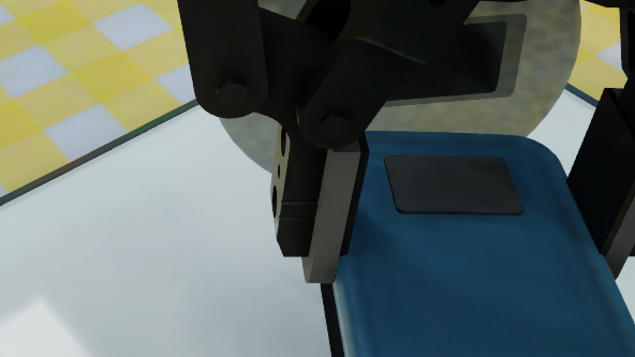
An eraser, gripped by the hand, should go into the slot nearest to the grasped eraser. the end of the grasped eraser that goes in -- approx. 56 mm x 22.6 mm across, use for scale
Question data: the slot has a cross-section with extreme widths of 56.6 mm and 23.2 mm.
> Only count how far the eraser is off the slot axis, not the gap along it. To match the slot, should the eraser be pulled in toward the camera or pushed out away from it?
Pulled in
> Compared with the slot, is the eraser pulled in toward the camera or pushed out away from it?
Pushed out
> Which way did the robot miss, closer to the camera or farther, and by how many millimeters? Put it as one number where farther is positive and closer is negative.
+3.5 mm
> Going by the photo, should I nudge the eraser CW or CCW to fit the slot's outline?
Nudge it 8° CCW.
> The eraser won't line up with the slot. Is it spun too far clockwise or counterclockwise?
It's spun 8° too far clockwise.
